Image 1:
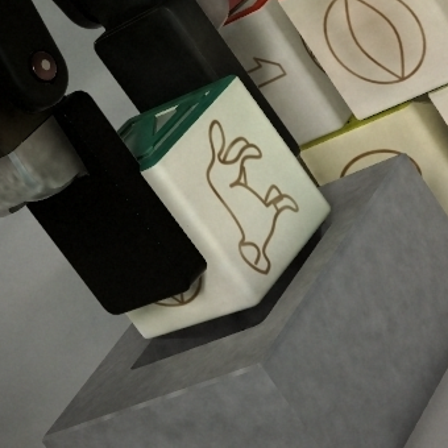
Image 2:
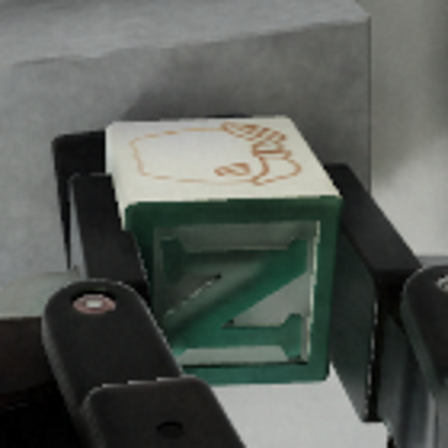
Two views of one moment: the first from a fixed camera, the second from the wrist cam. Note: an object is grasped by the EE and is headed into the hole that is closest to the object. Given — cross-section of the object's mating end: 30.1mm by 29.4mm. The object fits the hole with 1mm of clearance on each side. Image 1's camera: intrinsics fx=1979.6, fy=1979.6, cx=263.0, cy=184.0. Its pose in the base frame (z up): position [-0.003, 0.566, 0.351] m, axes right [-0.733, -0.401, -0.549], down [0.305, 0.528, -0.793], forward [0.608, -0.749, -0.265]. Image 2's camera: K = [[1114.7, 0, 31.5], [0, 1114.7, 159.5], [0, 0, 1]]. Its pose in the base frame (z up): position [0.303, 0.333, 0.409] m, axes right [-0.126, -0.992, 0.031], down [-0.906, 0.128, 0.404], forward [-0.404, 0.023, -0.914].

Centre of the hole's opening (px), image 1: [231, 295]
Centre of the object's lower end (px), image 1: [239, 275]
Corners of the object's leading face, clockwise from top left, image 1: [222, 247], [336, 208], [259, 307], [143, 343]
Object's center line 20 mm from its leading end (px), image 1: [176, 187]
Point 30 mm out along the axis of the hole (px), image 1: [135, 159]
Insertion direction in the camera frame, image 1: [0.55, 0.79, 0.26]
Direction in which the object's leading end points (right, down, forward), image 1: [0.55, 0.79, 0.27]
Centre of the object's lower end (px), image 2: [196, 202]
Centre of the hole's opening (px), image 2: [157, 214]
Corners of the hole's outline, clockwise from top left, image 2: [50, 136], [249, 110], [258, 286], [73, 310]
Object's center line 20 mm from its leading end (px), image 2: [218, 262]
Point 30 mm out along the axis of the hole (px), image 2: [186, 311]
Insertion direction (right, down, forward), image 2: [-0.03, -0.40, 0.91]
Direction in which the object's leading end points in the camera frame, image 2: [-0.03, -0.40, 0.92]
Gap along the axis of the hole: 0 mm
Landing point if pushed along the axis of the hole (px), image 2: [195, 201]
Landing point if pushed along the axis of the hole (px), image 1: [240, 277]

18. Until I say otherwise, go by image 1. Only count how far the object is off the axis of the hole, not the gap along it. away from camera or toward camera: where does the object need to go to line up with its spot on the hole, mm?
toward camera, 6 mm

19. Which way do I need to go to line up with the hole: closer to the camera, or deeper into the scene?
Closer to the camera.

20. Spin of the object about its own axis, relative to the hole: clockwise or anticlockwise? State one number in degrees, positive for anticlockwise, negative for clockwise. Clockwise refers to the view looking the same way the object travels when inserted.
-5.4

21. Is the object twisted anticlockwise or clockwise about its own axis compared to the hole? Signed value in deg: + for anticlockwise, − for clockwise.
-5.4

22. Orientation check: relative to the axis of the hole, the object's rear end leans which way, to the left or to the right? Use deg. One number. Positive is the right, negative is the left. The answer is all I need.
-0.3

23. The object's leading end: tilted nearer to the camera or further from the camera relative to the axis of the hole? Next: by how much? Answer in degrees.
0.1° further

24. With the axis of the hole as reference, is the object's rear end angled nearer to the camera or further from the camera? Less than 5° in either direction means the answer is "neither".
neither
